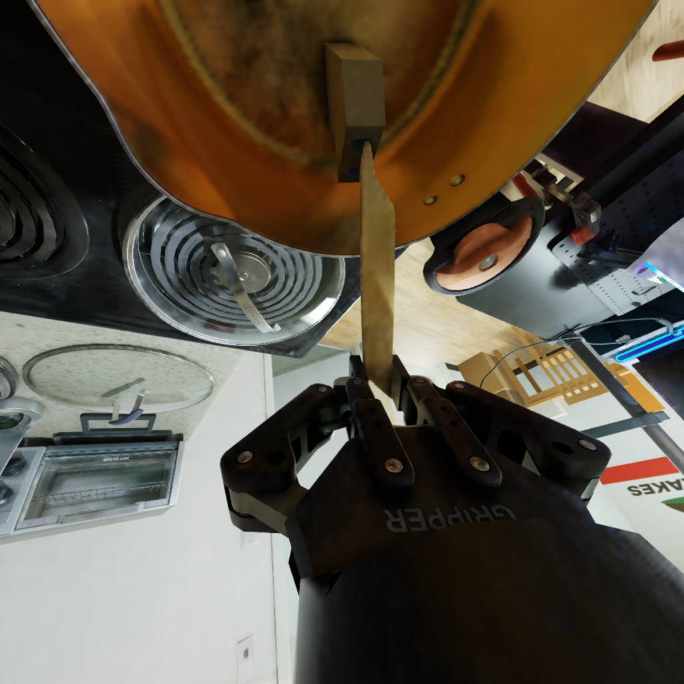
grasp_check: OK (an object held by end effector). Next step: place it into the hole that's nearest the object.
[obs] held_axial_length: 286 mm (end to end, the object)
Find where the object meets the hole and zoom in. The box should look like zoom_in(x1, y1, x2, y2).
zoom_in(300, 120, 400, 220)
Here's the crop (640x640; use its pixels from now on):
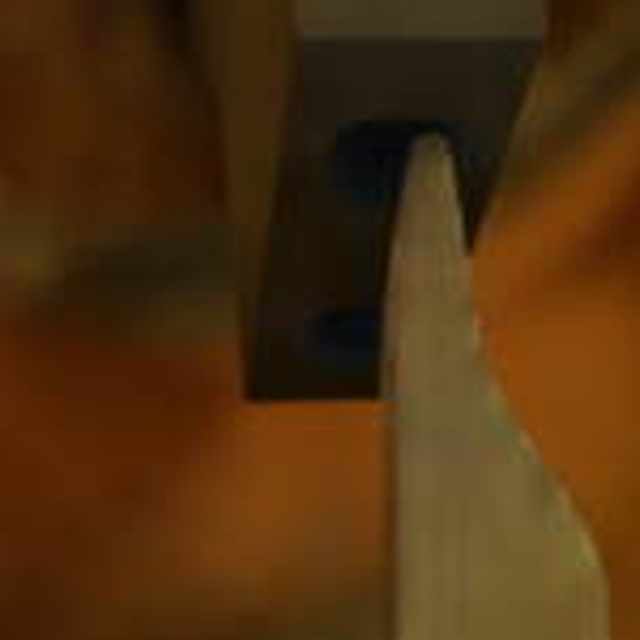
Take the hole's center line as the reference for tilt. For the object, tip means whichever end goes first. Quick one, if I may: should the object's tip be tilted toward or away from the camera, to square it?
Toward
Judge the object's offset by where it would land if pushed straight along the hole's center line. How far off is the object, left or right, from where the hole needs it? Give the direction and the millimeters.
3.6 mm right
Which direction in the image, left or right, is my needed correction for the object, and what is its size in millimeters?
Left, 3.6 mm
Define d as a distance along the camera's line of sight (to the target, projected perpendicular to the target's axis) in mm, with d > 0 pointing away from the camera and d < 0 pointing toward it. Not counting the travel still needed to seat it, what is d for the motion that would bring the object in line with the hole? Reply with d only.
3.5
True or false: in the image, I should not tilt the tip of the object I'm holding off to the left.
False
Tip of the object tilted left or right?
Right
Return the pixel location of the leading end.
(428,148)
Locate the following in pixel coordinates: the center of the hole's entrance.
(392,164)
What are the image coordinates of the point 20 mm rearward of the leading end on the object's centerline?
(429,353)
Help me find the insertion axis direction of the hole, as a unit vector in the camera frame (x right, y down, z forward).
[-0.07, -0.99, -0.09]
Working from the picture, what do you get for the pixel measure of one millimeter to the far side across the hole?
6.9
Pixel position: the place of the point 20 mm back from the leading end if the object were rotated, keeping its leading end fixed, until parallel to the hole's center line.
(440,362)
